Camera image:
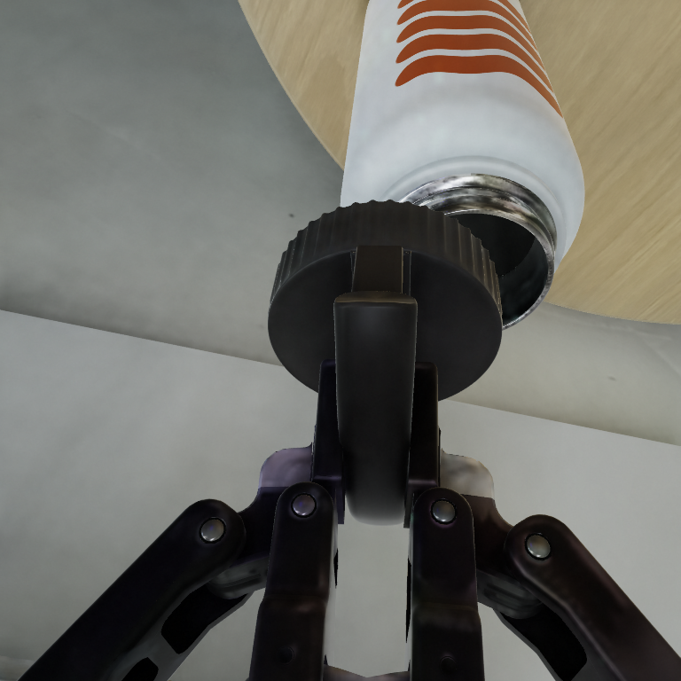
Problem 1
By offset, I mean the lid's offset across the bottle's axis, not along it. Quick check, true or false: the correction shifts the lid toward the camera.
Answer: False
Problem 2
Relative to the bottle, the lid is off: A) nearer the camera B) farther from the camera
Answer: A
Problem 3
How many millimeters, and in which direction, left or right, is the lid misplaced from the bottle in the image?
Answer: 25.9 mm, left
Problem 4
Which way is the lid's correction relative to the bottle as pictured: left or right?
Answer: Right
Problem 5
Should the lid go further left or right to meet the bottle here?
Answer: right
